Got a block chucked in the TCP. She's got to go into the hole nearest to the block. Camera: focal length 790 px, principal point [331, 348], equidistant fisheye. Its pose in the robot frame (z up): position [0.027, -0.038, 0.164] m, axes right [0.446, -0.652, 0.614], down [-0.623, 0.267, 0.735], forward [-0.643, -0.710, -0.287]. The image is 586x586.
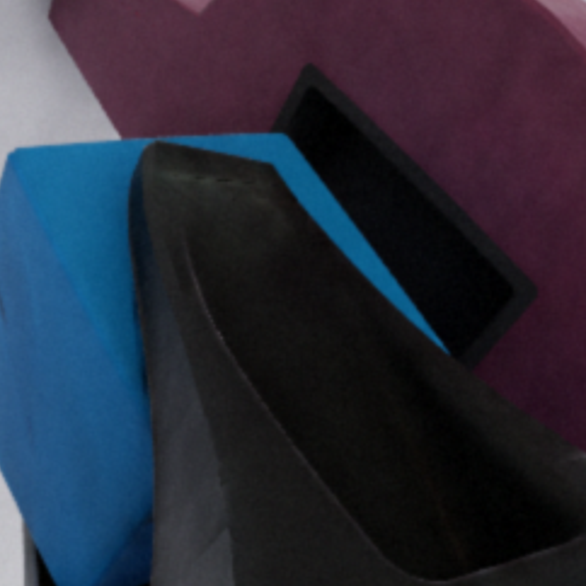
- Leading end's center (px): [294, 332]
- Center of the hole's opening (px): [335, 286]
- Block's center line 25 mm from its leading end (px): [177, 363]
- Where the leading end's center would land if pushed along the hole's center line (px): [336, 316]
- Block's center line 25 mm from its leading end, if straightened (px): [183, 373]
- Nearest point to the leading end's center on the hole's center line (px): [292, 300]
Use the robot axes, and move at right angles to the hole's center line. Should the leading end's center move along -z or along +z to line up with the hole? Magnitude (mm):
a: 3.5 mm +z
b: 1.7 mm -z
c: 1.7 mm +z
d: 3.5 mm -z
d
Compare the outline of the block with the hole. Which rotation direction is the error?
Clockwise
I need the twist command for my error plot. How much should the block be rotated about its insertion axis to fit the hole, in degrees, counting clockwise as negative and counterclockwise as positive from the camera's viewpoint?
4°
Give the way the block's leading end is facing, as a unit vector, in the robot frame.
[-0.01, -1.00, 0.07]
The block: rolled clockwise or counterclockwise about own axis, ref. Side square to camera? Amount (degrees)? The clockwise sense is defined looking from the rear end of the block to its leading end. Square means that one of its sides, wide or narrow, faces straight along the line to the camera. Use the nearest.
27° counterclockwise
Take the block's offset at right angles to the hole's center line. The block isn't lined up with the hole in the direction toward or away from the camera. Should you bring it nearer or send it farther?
Nearer
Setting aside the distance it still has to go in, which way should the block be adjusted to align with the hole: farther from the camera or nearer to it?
Nearer
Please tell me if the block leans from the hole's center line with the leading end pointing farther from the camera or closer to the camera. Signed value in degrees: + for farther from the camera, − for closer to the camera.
-1
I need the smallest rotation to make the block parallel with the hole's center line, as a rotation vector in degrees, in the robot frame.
[4, 0, 1]
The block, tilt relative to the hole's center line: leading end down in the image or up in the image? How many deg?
4° down
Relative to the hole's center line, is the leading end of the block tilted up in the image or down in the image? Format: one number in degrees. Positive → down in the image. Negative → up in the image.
+4
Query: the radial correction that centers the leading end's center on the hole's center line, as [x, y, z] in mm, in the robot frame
[4.6, 0.0, -3.5]
